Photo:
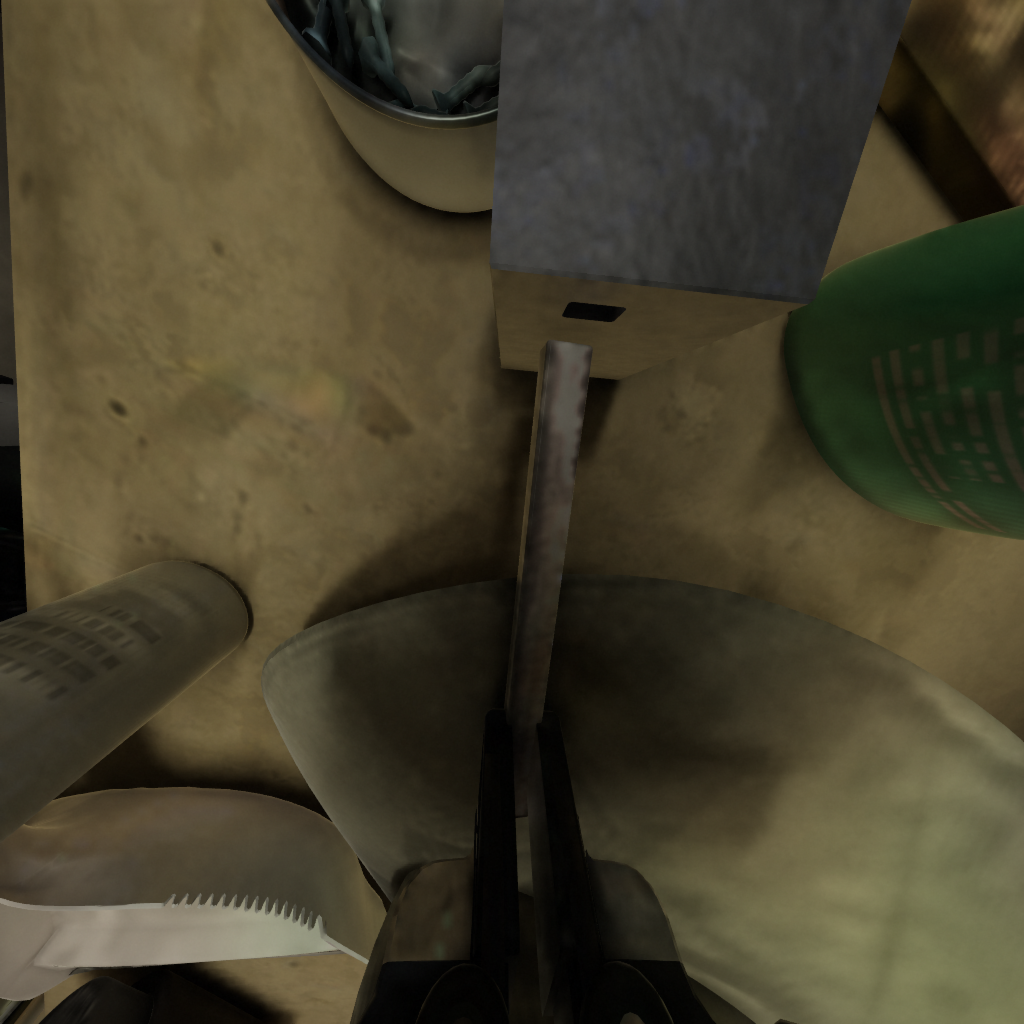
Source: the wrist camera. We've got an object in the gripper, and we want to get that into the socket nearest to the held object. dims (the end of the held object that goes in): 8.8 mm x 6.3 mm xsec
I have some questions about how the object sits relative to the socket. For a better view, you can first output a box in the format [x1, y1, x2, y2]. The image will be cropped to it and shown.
[420, 230, 730, 540]
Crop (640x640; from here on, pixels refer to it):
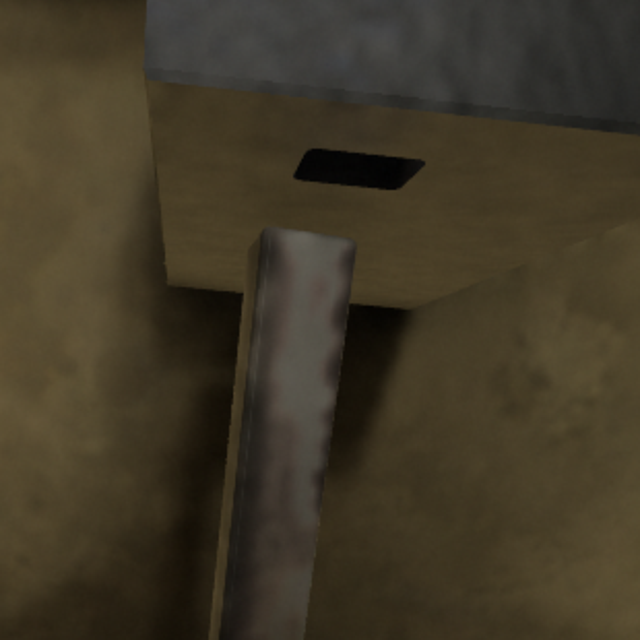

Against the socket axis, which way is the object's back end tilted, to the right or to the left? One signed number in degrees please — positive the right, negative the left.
0

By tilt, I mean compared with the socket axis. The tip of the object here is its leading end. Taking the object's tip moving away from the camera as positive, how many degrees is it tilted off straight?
3°

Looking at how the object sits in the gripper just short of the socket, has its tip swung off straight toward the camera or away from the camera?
Its tip has swung 3° away from the camera.

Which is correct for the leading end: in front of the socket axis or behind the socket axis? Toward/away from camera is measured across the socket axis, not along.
behind

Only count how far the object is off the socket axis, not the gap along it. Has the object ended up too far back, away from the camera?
Yes

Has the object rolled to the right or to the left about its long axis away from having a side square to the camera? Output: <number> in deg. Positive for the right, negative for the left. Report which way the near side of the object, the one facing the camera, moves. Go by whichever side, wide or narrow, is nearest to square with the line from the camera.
16
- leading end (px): [301, 240]
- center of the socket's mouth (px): [356, 170]
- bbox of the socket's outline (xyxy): [291, 147, 429, 191]
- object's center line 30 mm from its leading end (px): [263, 561]
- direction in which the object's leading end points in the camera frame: [0.09, -0.97, -0.23]
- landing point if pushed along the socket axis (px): [309, 175]
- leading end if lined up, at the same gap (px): [346, 238]
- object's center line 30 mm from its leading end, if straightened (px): [262, 558]
